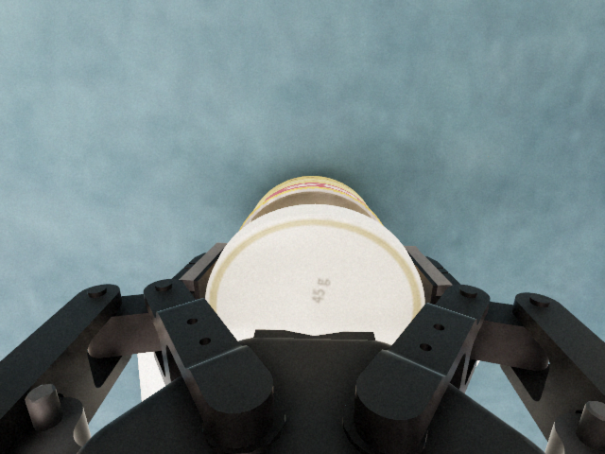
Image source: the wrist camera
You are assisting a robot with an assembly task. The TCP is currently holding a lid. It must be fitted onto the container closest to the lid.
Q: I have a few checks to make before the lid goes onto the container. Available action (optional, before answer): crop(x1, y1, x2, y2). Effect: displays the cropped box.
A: crop(160, 124, 490, 454)
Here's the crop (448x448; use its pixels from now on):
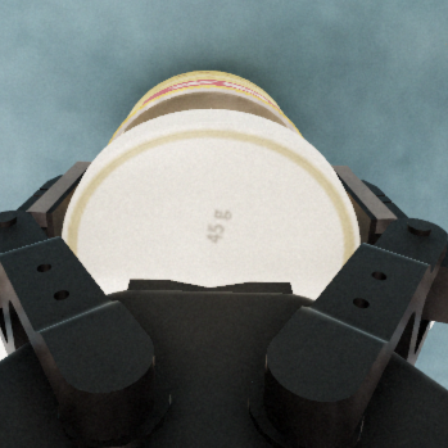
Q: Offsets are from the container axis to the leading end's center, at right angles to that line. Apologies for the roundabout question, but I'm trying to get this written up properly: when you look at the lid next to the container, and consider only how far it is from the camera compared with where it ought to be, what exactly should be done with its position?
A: Move it closer to the camera
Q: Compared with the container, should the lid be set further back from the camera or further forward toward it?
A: Further forward
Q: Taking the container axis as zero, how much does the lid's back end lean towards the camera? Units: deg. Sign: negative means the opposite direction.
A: -7.2
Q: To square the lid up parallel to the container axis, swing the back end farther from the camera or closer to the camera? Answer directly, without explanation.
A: closer
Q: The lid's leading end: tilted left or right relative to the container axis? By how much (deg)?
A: right, 1.0°
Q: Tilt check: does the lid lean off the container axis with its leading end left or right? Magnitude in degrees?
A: right, 1.0°
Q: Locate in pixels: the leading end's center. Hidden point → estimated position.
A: (209, 239)
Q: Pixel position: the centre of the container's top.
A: (206, 194)
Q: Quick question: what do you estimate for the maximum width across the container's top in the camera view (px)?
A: 220 px
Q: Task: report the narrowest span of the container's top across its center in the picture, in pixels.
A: 201 px
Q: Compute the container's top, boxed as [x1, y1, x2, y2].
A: [97, 87, 317, 289]
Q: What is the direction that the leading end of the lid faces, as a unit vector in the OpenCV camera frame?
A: [0.03, -0.41, 0.91]
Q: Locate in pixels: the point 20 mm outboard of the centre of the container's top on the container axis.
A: (207, 222)
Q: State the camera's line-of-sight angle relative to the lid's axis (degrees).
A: 36.2°
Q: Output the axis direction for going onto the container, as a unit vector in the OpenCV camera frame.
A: [0.02, -0.29, 0.96]
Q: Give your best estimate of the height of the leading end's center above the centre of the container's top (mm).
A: 27.9 mm
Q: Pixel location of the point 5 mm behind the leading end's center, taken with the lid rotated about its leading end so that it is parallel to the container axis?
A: (209, 248)
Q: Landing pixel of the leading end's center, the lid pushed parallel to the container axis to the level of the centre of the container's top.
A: (208, 197)
